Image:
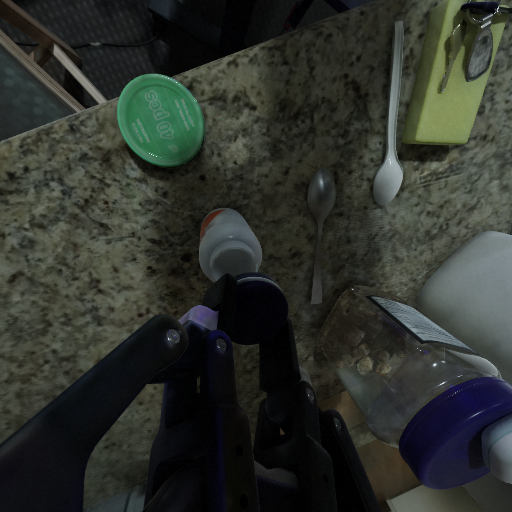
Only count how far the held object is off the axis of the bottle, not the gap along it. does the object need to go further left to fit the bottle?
yes
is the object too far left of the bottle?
no
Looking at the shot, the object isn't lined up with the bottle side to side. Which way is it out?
Right
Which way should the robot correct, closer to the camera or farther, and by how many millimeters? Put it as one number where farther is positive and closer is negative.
-6.4 mm
